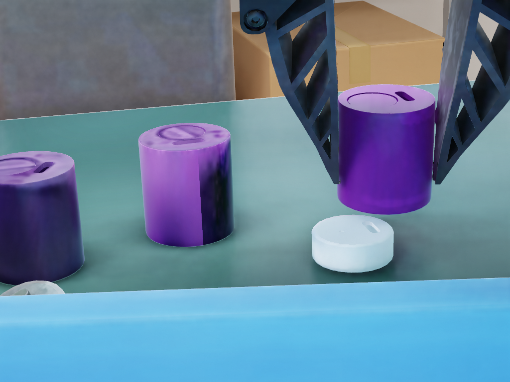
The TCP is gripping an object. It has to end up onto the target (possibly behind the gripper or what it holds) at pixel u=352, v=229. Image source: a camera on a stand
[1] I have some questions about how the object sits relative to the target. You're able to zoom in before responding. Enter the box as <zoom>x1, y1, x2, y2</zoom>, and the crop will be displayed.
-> <zoom>290, 70, 510, 290</zoom>
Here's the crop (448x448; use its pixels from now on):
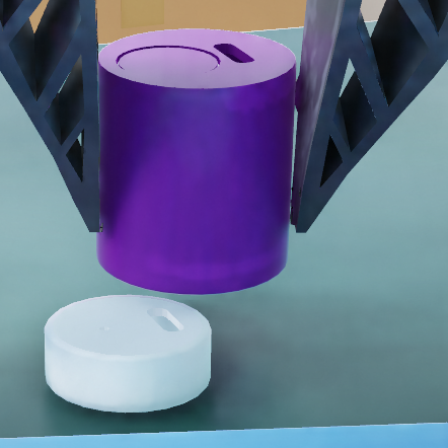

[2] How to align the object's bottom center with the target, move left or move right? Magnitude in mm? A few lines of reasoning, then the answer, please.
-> Bottom at (191, 256), target at (127, 325)
Gap along the axis ≈ 4.2 mm
Pushed straight on, it lands at (191, 283)
Its miss has a component of 63.9 px right
Scale that way ≈ 7.11 px/mm
Offset = 63.9 / 7.11 = 9.0 mm
=> left, 9.0 mm

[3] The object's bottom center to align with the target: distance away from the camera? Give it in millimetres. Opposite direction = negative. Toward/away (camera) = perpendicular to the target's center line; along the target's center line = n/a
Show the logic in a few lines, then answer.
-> Bottom at (191, 256), target at (127, 325)
Gap along the axis ≈ 4.2 mm
Pushed straight on, it lands at (191, 283)
Its miss has a component of 41.9 px away from the camera
Scale that way ≈ 2.72 px/mm
Offset = 41.9 / 2.72 = 15.4 mm
=> -15.4

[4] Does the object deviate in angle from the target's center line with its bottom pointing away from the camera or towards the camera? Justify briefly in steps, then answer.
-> If it were straight, the object would be seen about 69° from end-on
It's seen about 67° from end-on
Its top leans 69 - 67 = 2° towards the camera, so its bottom points away from the camera
=> away
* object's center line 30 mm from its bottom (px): (196, 57)
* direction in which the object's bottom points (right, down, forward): [0.03, 0.92, 0.39]
